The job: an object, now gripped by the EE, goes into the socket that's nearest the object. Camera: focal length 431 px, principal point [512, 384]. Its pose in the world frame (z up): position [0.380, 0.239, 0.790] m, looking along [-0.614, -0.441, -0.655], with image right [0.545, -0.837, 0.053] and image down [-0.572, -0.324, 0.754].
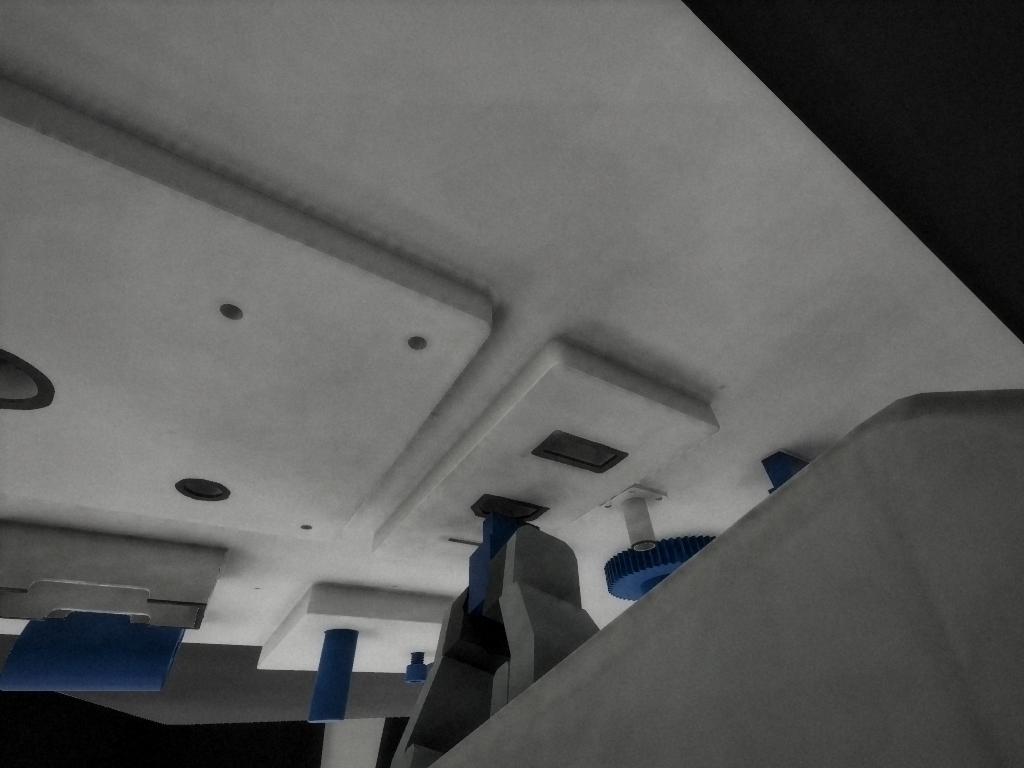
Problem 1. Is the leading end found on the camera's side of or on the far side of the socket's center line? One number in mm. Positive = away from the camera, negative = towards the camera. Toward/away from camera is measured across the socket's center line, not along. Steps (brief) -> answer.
Leading end at [509, 526], socket at [507, 510]
Gap along the axis ≈ 3.9 mm
Pushed straight in, it lands at [509, 514]
Its miss has a component of 3.7 px away from the camera
Scale that way ≈ 1.38 px/mm
Offset = 3.7 / 1.38 = 2.7 mm
Answer: 2.7
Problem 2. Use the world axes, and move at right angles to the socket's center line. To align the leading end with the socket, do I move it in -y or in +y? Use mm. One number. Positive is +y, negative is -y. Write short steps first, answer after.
Move right ≈ -0.6 mm, along [0.56, -0.83, 0.00]
Move away from the camera ≈ -2.7 mm, along [-0.83, -0.56, 0.00]
y: -0.6 × -0.83 + -2.7 × -0.56 = 2.0 mm
Answer: 2.0
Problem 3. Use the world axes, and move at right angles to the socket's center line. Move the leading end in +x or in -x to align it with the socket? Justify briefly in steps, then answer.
Move right ≈ -0.6 mm, along [0.56, -0.83, 0.00]
Move away from the camera ≈ -2.7 mm, along [-0.83, -0.56, 0.00]
x: -0.6 × 0.56 + -2.7 × -0.83 = 1.9 mm
Answer: +x
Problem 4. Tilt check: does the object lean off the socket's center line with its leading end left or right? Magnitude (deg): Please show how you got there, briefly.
Leading end at [509, 526]
10 mm back along its center line: [511, 554]
If it were straight, that would be at [511, 559]
The difference has a component of 0.4 px right
At about 3.43 px/mm, that's 0.4 / 3.43 = 0.1 mm
Its tail end leans asin(0.1 / 10) = 1° that way, so its leading end points left
Answer: left, 1°
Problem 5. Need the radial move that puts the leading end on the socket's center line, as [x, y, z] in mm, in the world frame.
[1.9, 2.0, 0.0]
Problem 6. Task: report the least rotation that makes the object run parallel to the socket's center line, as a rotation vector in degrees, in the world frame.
[8, -13, 0]
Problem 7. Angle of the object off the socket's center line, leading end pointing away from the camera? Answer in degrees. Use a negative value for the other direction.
15
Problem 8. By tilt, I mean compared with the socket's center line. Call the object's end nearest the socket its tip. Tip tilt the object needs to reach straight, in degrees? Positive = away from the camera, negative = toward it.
-15°
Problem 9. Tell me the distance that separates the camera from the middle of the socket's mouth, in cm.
13.9 cm
